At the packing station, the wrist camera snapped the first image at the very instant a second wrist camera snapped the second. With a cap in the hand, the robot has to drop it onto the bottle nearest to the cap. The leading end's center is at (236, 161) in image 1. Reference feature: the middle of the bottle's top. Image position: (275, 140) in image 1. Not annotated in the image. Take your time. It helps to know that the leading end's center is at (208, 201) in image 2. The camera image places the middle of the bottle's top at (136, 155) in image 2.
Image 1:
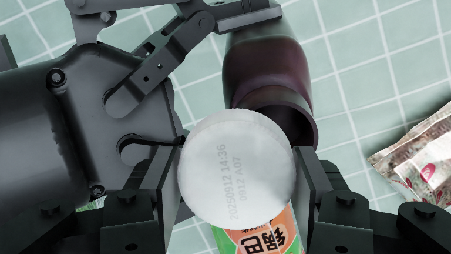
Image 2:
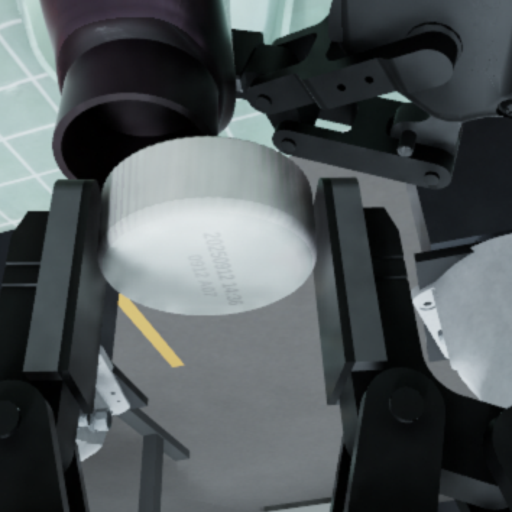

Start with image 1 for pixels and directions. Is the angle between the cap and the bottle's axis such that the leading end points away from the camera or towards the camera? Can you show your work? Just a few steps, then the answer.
Leading end at (236, 161)
10 mm back along its center line: (236, 172)
If it were straight, that would be at (236, 175)
The difference has a component of 2.4 px towards the camera
At about 2.45 px/mm, that's 2.4 / 2.45 = 1.0 mm
Its tail end leans asin(1.0 / 10) = 6° that way, so its leading end points away from the camera
Answer: Away
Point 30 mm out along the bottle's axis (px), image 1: (282, 180)
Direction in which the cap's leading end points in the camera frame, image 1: [0.03, -0.33, 0.94]
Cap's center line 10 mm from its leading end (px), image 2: (209, 244)
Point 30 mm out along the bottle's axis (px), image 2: (124, 272)
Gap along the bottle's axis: 14.3 mm
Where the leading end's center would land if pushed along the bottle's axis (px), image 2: (208, 150)
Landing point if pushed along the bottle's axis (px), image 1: (236, 143)
